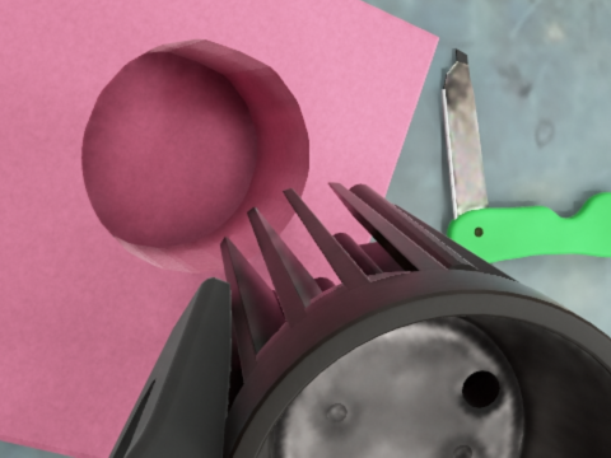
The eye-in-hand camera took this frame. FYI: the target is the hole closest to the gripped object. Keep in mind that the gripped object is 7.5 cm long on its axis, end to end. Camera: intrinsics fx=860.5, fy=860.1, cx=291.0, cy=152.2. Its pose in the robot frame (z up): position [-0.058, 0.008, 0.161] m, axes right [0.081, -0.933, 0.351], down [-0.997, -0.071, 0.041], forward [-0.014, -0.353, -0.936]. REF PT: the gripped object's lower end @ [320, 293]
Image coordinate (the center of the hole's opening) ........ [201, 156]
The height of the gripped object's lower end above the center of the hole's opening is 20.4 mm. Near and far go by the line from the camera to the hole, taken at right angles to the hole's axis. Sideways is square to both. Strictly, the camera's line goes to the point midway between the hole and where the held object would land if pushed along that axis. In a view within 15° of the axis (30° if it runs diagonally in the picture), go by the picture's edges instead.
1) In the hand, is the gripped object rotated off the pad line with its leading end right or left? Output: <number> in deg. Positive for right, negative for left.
1
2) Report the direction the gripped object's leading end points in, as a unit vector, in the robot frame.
[0.13, -0.19, -0.97]
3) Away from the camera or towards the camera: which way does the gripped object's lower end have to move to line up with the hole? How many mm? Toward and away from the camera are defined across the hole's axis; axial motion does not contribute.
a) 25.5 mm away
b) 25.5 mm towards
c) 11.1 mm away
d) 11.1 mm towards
b
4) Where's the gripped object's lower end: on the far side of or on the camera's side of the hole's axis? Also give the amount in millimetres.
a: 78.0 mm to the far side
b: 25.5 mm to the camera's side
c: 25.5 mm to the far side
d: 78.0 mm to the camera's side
c
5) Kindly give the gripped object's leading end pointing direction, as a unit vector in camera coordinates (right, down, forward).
[-0.15, -0.15, 0.98]
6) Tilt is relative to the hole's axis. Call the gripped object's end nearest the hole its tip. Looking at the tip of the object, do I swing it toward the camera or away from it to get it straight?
Toward
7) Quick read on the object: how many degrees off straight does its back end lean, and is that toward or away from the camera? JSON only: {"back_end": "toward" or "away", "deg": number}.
{"back_end": "toward", "deg": 9}
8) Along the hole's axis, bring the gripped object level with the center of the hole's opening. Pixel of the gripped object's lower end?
[282, 274]
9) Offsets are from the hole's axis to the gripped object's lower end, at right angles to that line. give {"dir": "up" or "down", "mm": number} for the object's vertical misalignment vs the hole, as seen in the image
{"dir": "down", "mm": 16.7}
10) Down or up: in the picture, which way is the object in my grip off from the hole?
down
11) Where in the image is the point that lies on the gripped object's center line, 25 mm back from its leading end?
[348, 342]
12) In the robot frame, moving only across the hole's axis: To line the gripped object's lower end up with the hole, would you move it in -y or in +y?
+y
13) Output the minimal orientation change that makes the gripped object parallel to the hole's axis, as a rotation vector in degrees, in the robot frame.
[11, 7, 0]
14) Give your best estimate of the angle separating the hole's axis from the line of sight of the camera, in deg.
15
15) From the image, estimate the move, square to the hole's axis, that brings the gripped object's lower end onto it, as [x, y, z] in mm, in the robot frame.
[23.4, 19.5, 0.0]
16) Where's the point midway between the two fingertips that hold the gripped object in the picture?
[364, 355]
